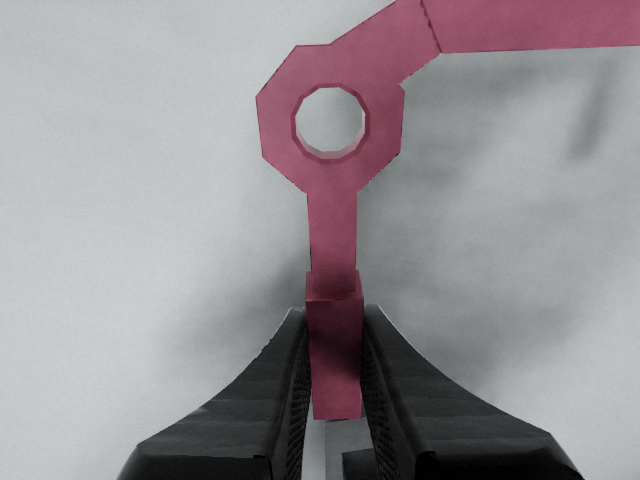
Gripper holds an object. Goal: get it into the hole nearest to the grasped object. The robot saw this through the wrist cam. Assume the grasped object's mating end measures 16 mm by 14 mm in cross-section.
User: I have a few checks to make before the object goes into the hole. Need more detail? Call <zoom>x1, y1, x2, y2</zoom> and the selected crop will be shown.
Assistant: <zoom>250, 150, 580, 480</zoom>
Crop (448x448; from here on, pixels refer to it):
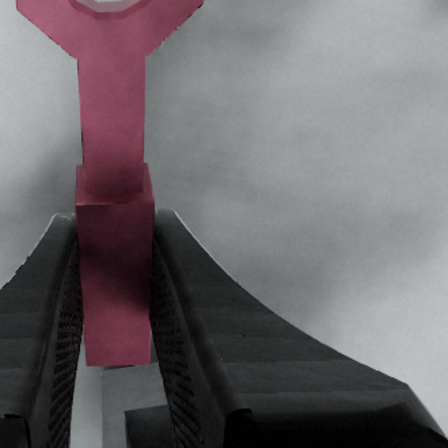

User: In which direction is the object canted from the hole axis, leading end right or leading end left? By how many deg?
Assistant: left, 7°

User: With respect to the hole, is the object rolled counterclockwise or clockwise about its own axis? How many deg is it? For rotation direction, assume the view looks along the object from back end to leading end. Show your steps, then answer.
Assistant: Across its leading end, its midline runs from (86, 342) to (147, 340)
Matched to the hole, that would run from (86, 343) to (147, 340)
So it's rolled about 2° clockwise
So: clockwise, 2°

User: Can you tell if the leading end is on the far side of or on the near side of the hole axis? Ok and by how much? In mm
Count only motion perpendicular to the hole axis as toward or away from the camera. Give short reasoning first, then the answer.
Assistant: Leading end at (116, 341), hole at (155, 427)
Gap along the axis ≈ 27.5 mm
Pushed straight in, it lands at (133, 429)
Its miss has a component of 2.4 px to the far side
Scale that way ≈ 2.99 px/mm
Offset = 2.4 / 2.99 = 0.8 mm
So: far side, 0.8 mm

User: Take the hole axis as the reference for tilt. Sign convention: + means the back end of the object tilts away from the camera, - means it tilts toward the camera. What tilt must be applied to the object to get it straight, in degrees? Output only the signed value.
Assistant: +18

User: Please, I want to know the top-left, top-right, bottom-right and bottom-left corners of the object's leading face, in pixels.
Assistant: (86, 320), (144, 318), (150, 365), (86, 367)

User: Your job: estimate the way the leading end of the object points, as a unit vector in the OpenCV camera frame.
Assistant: [0.04, 0.87, 0.50]

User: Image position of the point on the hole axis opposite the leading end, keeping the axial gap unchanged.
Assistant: (139, 339)
